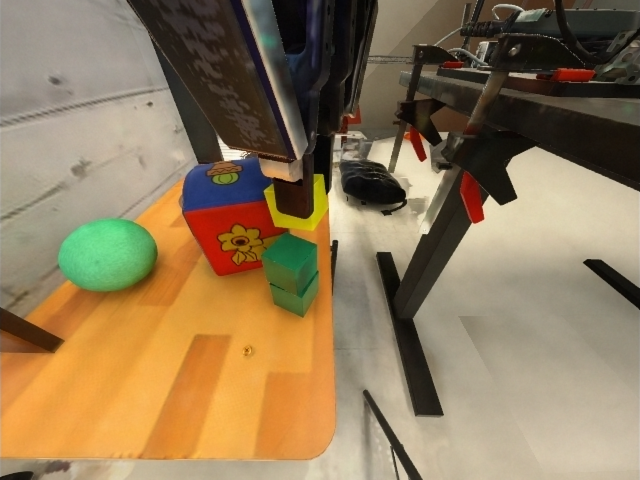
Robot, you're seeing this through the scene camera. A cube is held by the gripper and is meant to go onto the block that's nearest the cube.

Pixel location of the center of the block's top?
[289, 249]
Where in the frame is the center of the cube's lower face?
[302, 217]
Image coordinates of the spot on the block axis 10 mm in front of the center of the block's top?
[288, 238]
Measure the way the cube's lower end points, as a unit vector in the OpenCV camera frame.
[0.12, 0.79, 0.61]
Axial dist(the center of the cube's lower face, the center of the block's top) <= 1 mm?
No
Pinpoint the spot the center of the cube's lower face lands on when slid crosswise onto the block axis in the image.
[287, 230]
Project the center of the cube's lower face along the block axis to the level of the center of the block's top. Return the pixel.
[303, 236]
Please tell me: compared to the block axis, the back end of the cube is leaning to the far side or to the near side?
Far side
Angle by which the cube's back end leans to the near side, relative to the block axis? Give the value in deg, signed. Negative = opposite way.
-5.1
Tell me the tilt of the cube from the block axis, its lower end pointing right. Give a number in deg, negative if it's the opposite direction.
+7.4
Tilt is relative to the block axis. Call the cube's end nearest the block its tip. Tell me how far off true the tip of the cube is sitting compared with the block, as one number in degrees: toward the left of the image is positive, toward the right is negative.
-7.4°
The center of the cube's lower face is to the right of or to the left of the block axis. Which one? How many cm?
1.06 cm right
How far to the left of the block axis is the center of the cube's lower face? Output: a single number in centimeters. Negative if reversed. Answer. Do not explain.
-1.06
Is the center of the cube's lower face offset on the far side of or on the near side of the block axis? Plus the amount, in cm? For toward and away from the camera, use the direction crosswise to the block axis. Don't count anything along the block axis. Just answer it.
1.31 cm to the far side
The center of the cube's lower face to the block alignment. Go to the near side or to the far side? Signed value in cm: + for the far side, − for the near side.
-1.31
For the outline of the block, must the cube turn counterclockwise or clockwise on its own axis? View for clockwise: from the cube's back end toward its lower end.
Clockwise
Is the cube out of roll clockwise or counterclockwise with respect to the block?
Counterclockwise
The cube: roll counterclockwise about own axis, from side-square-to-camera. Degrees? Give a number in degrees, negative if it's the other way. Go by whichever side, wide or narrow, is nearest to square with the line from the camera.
-31.0
